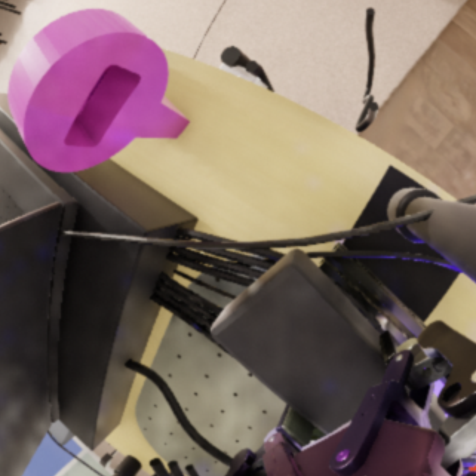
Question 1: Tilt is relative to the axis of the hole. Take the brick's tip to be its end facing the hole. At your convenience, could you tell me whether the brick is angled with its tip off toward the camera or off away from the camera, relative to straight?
Toward

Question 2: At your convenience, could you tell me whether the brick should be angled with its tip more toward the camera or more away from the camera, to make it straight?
Away

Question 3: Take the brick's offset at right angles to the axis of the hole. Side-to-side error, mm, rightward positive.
-2.2 mm
